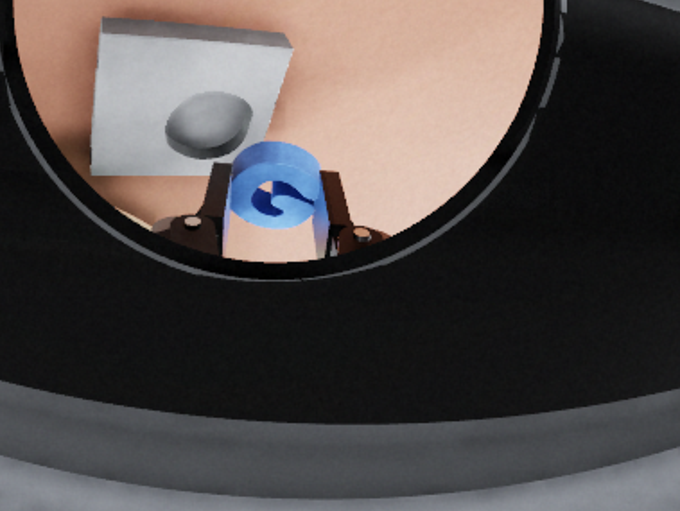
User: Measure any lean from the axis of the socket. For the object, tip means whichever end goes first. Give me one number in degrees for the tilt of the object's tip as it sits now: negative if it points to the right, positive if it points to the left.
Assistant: -16.5°

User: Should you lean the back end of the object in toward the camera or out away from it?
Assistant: away

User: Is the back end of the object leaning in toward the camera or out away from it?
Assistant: toward

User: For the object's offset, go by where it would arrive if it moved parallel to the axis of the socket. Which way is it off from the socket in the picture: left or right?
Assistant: Right

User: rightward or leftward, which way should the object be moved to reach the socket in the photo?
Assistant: leftward
